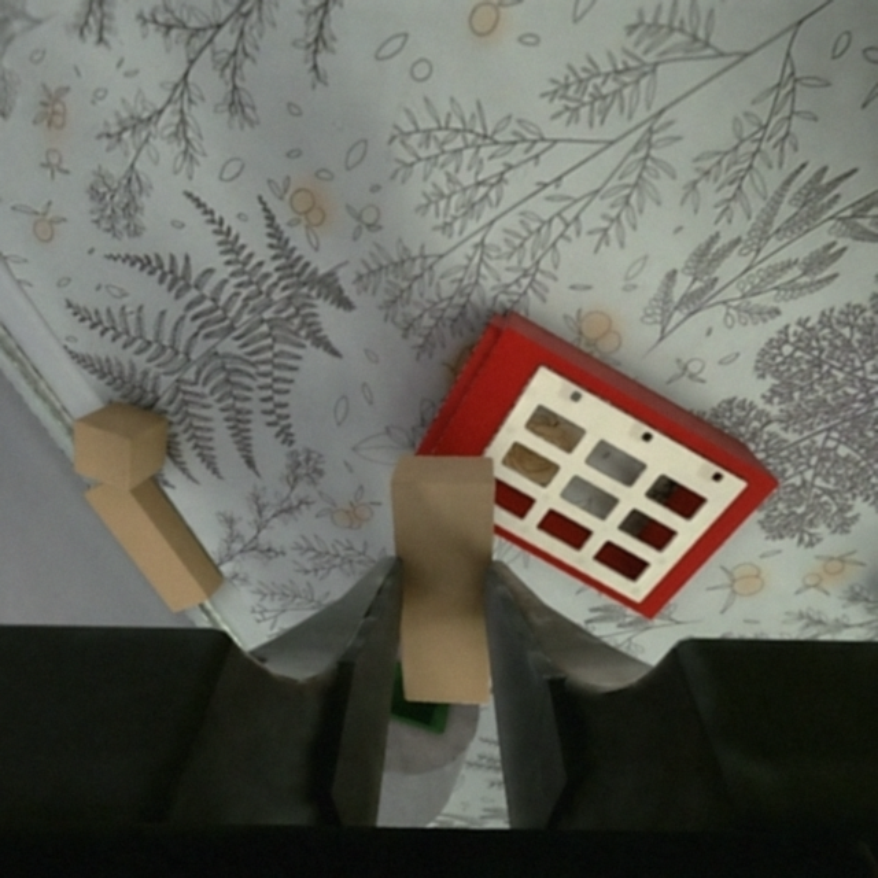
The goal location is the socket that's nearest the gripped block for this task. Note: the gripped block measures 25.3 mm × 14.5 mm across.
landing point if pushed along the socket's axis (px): [436, 718]

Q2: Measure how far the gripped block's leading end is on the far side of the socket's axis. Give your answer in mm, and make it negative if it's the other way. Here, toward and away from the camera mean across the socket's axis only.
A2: -5

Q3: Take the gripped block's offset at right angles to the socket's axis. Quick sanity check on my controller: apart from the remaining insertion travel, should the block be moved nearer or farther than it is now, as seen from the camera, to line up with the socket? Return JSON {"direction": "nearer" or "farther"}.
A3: {"direction": "farther"}

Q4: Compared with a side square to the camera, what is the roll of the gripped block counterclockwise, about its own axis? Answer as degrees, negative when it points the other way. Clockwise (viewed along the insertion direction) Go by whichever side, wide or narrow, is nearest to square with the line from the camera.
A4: -4.3
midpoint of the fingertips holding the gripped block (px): [444, 548]

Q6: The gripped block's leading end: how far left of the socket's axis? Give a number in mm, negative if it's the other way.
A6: -15

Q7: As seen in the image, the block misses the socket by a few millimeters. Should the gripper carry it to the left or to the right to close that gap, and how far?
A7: To the left, 15 mm
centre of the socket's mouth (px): [397, 689]

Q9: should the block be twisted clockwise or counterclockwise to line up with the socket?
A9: clockwise
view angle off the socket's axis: 41.5°
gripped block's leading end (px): [448, 683]
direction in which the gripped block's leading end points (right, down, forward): [0.02, 0.91, 0.42]
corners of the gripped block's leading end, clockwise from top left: [410, 663], [489, 666], [489, 705], [404, 701]
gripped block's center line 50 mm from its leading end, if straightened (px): [493, 554]
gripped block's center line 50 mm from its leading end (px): [445, 549]

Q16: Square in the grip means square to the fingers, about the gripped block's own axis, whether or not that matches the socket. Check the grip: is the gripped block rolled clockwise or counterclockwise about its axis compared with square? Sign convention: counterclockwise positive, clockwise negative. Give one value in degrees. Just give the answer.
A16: -3.6
